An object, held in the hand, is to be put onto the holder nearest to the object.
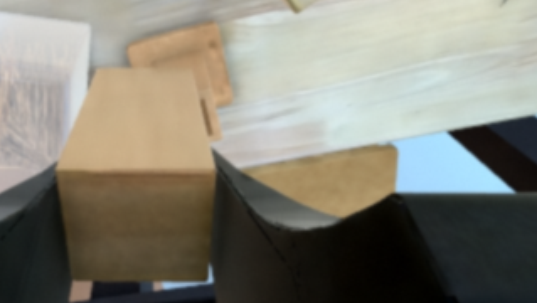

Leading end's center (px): [145, 110]
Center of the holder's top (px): [186, 122]
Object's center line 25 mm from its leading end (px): [143, 137]
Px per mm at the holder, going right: 2.0
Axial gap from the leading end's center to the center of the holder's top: 0.8 cm
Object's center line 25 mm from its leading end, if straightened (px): [143, 142]
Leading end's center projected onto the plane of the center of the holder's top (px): [145, 102]

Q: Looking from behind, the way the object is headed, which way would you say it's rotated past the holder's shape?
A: Clockwise.

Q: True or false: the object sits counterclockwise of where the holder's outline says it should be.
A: False.

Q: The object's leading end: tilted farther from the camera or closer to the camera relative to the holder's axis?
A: Farther

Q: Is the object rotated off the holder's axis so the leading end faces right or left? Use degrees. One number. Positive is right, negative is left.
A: -0.7

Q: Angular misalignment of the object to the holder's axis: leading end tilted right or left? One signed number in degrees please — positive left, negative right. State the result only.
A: +0.7

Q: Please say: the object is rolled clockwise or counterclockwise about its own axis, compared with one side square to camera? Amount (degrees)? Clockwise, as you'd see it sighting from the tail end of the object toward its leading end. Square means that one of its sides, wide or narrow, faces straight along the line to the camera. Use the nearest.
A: 4.1° counterclockwise

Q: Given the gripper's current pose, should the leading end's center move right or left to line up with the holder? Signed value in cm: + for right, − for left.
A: +2.0

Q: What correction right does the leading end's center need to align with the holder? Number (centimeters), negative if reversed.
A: +2.0

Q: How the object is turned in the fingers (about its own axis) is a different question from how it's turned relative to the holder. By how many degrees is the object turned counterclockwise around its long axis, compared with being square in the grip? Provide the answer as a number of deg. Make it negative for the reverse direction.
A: +0.5

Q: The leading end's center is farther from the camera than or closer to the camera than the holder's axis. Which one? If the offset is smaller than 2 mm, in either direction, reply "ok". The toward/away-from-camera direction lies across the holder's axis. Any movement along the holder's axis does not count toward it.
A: Closer

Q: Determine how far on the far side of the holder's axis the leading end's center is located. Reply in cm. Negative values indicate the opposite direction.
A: -1.2
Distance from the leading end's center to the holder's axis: 2.3 cm
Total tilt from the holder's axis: 5.0°
